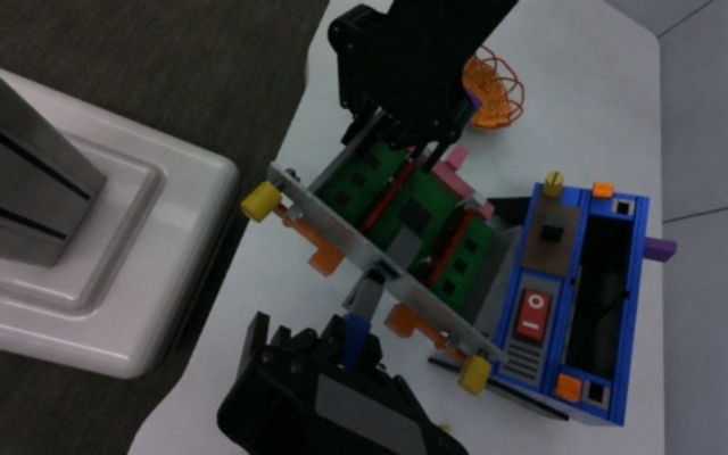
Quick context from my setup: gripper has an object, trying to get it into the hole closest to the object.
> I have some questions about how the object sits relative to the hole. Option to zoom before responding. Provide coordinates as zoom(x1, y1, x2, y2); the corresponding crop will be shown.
zoom(300, 220, 440, 360)
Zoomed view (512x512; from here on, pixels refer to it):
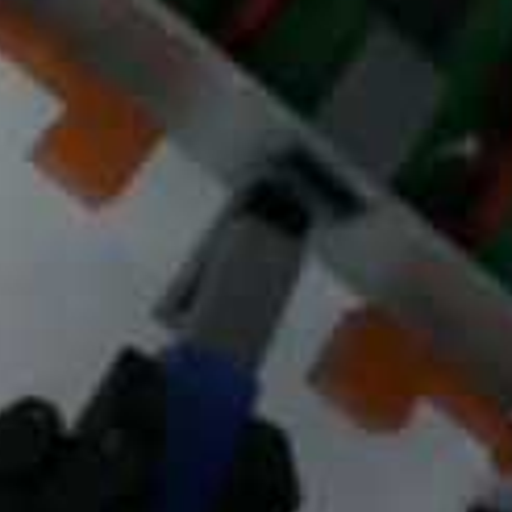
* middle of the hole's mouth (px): (317, 185)
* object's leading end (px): (270, 232)
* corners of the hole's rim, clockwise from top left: (275, 166), (300, 154), (361, 205), (334, 215)
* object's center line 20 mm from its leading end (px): (219, 346)
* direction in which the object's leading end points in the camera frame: [0.41, -0.80, 0.43]
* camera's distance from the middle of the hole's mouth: 20.6 cm
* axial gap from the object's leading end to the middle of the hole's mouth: 1.2 cm
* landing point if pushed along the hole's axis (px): (309, 174)
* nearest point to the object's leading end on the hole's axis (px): (279, 243)
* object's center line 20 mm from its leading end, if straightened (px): (201, 334)
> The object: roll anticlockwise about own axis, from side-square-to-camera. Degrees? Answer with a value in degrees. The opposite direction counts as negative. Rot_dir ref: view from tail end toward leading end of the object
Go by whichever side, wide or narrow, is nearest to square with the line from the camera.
-18
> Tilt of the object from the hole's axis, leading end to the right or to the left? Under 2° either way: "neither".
left
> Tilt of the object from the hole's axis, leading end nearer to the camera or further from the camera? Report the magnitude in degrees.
nearer, 2°
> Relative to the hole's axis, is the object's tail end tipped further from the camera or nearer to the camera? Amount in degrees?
further, 2°
